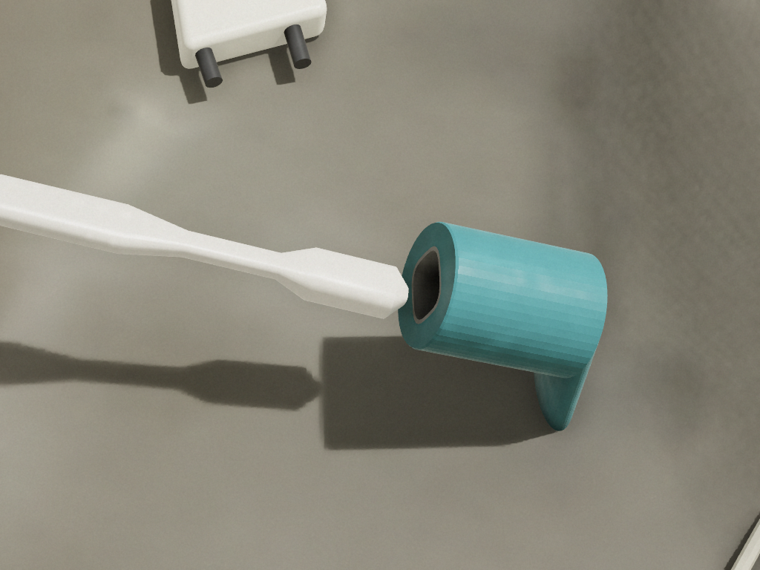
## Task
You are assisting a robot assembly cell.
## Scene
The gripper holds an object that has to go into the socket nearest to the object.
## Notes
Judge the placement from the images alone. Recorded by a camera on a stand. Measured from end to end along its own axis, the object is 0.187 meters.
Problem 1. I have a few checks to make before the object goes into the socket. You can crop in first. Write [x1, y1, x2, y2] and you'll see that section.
[240, 170, 490, 420]
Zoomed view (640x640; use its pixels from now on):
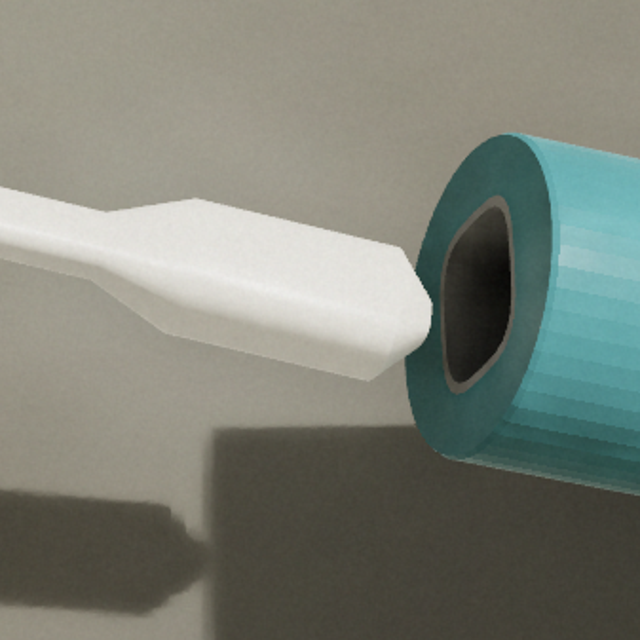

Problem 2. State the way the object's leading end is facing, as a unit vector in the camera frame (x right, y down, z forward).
[0.94, 0.23, 0.24]

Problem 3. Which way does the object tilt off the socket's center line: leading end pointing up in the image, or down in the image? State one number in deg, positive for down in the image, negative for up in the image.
+2.0

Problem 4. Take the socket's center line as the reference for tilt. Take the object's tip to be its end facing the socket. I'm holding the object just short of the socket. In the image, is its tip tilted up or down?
Down

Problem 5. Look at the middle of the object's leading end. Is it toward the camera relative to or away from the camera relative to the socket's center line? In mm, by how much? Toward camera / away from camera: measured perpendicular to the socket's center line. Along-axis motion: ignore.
away, 6.1 mm

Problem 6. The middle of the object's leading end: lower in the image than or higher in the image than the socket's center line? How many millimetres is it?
lower, 3.6 mm

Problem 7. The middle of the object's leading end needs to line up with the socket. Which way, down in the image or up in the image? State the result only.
up

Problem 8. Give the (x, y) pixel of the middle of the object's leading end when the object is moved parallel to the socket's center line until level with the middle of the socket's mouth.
(443, 327)

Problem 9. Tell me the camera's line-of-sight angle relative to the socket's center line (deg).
65.5°

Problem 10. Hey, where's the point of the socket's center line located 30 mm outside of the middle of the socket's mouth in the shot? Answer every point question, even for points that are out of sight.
(183, 235)

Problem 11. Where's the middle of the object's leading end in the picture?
(424, 324)

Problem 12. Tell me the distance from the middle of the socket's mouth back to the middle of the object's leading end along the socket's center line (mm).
2.0 mm

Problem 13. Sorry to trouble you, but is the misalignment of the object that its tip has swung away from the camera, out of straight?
No

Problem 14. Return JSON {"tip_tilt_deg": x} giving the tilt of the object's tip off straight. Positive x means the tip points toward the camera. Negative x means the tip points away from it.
{"tip_tilt_deg": 9.5}

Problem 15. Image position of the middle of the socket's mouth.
(477, 294)
